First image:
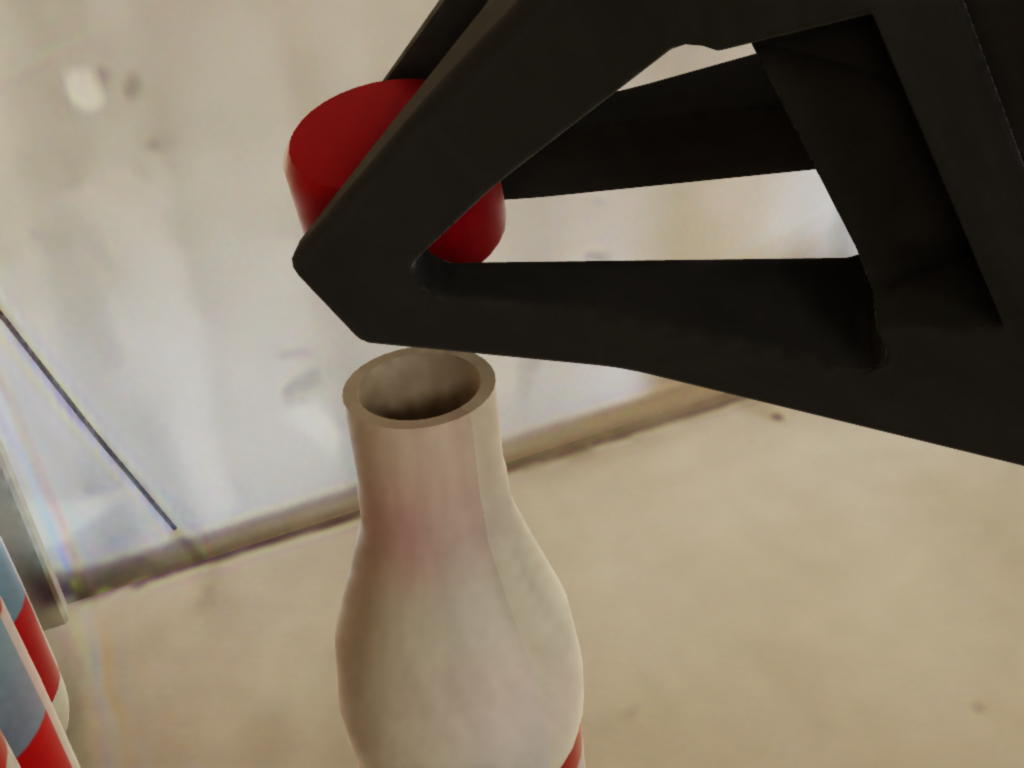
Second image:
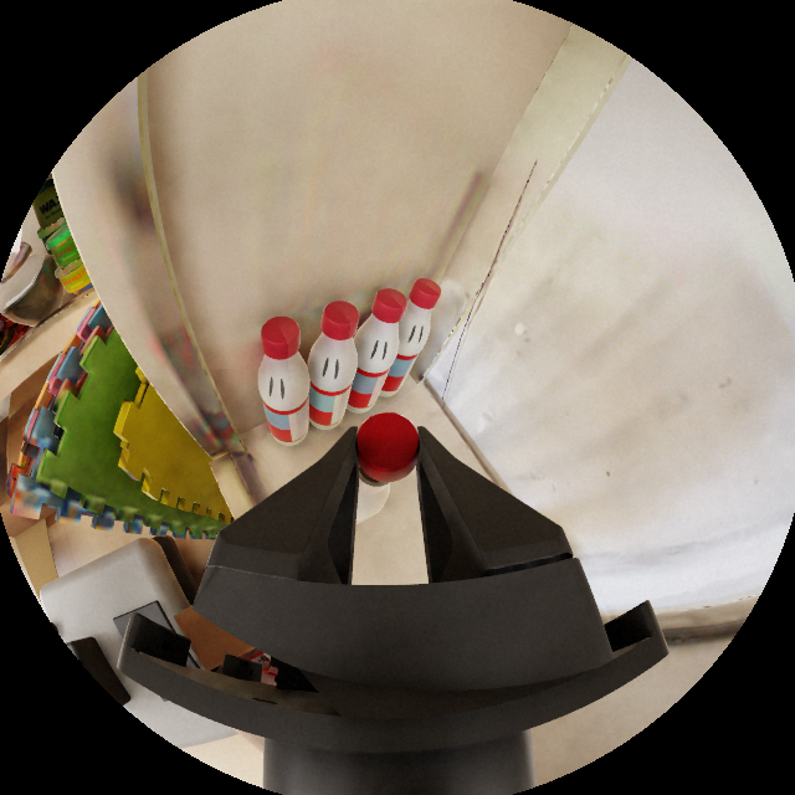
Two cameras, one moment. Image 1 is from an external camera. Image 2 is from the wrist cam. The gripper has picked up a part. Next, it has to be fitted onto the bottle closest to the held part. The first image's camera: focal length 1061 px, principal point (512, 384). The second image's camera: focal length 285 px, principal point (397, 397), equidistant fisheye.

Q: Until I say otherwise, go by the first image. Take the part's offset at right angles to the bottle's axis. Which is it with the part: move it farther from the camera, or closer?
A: Move it farther from the camera, 0.6 mm.
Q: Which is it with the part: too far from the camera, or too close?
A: Too close to the camera, 0.6 mm.
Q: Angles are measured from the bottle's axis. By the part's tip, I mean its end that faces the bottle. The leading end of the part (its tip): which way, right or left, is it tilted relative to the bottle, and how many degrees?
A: Right, 5°
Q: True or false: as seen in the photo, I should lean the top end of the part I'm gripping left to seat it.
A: False
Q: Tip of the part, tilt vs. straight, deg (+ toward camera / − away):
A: -14°
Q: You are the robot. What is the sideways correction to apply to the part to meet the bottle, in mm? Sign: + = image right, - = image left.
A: -1.4 mm
